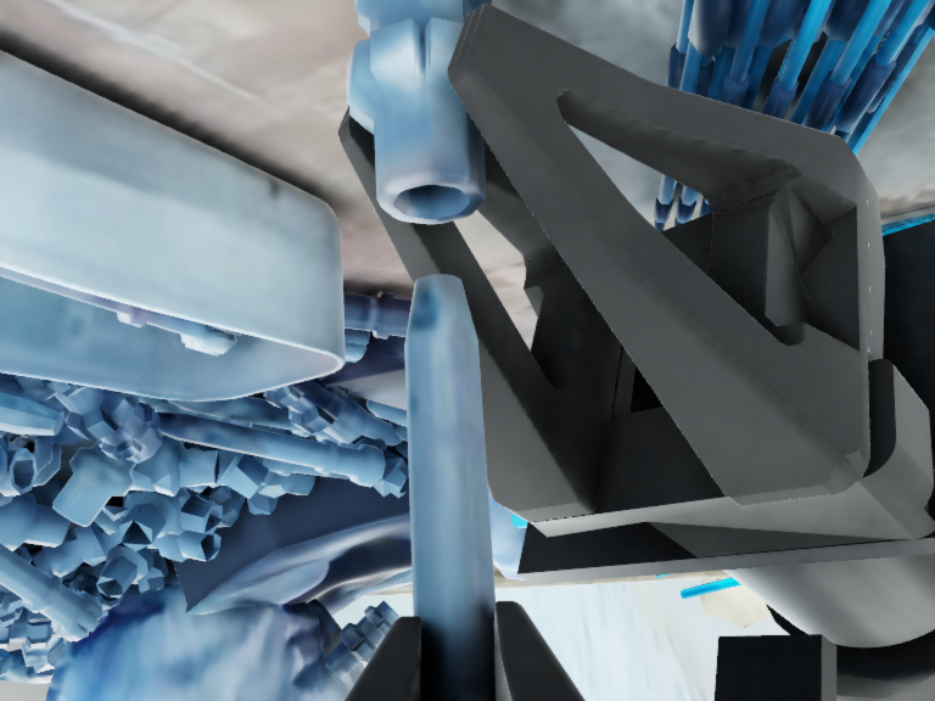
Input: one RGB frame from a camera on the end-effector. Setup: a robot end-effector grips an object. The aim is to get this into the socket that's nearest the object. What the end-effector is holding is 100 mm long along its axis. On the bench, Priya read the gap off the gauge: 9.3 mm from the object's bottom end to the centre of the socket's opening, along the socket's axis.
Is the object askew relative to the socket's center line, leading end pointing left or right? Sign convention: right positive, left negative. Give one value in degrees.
0
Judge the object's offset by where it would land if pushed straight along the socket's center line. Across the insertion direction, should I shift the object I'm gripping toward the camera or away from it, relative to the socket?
I should shift it toward the camera.
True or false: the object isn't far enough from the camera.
False
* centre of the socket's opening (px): (431, 202)
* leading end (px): (438, 282)
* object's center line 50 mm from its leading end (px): (457, 649)
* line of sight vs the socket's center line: 64°
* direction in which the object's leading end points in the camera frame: [-0.06, -0.96, 0.28]
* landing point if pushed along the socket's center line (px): (435, 223)
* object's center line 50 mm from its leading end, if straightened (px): (456, 649)
